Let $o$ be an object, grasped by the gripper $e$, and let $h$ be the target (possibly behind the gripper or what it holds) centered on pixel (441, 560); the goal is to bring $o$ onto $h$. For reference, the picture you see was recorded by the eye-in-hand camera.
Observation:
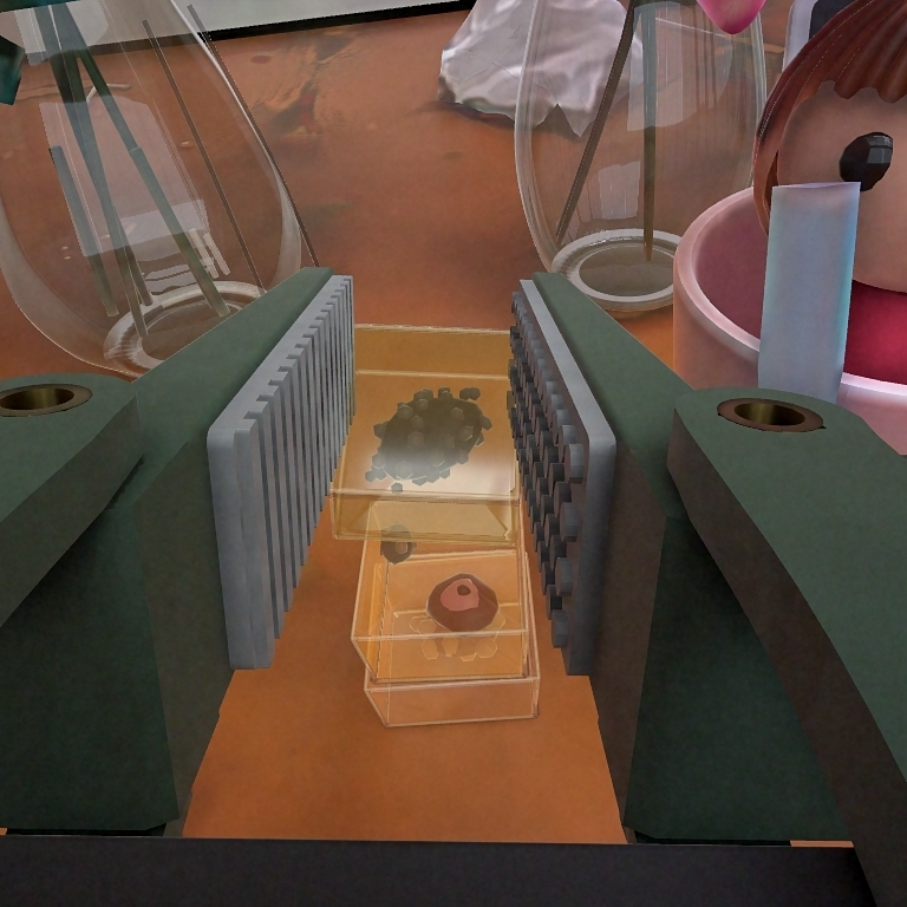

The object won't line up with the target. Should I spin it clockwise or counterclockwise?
Spin it 2° counterclockwise.
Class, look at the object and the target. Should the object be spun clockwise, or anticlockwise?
anticlockwise
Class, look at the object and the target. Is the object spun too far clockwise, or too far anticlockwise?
clockwise
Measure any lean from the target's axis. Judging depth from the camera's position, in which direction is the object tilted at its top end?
Toward the camera's position
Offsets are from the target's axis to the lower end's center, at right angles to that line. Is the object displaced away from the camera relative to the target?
Yes
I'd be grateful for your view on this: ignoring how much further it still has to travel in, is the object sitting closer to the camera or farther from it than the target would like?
farther
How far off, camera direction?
6.7 mm too far from the camera.
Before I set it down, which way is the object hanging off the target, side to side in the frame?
Right
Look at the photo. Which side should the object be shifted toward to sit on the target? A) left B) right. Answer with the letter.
A
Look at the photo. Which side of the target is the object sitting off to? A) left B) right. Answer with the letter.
B
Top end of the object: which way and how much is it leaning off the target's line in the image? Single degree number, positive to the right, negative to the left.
4°
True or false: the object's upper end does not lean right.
false
